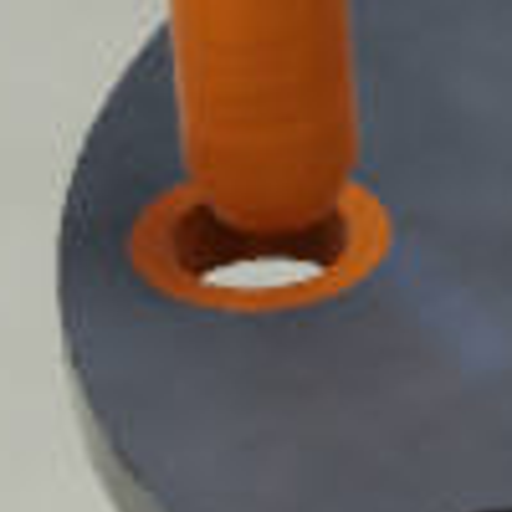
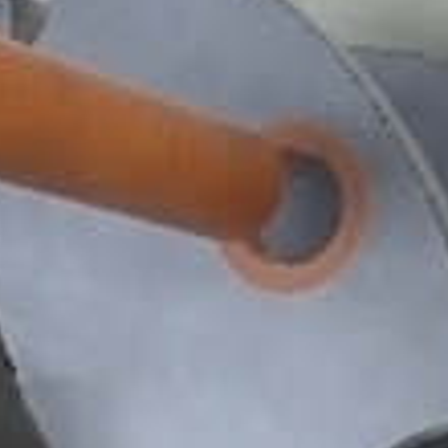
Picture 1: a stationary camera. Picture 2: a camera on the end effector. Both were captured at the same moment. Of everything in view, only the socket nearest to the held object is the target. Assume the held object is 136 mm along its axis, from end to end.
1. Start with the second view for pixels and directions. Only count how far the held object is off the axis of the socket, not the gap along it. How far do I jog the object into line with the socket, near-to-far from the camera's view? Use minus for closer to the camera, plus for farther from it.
-2.8 mm

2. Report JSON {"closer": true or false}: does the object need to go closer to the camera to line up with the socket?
{"closer": true}
